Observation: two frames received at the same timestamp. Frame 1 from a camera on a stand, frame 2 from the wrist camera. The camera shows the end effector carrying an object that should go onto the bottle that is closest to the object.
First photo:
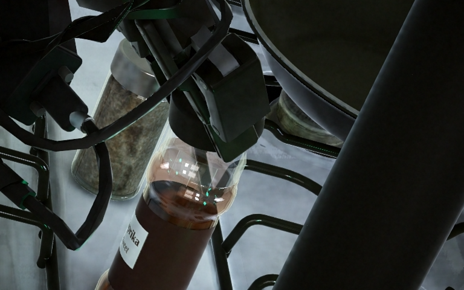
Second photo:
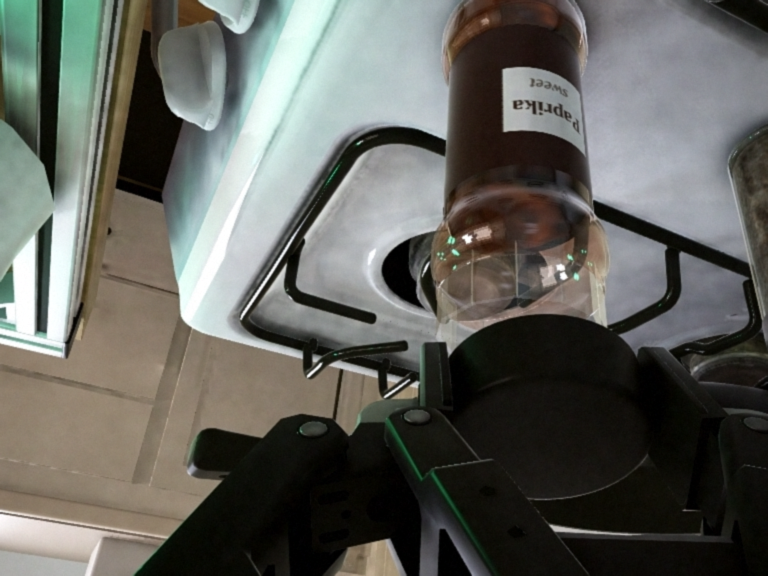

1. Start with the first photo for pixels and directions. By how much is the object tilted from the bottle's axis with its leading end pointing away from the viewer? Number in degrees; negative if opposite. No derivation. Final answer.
+13
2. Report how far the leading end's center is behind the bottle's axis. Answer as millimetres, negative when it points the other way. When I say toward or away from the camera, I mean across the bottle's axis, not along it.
+6.2
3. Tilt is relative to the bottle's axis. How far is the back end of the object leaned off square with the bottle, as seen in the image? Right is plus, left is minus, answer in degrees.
-13°
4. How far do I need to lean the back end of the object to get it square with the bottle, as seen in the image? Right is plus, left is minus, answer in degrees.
13°
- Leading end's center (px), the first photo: (216, 121)
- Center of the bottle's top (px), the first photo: (208, 144)
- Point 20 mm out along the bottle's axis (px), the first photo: (221, 113)
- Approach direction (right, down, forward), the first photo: [-0.36, 0.80, 0.48]
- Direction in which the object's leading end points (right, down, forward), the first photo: [-0.10, 0.75, 0.65]
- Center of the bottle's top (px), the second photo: (519, 336)
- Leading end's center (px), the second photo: (538, 383)
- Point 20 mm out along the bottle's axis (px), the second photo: (521, 409)
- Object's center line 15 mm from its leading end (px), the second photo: (544, 431)
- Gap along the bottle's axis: 11.3 mm
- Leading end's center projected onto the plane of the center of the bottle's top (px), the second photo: (536, 344)
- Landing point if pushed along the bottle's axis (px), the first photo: (208, 138)
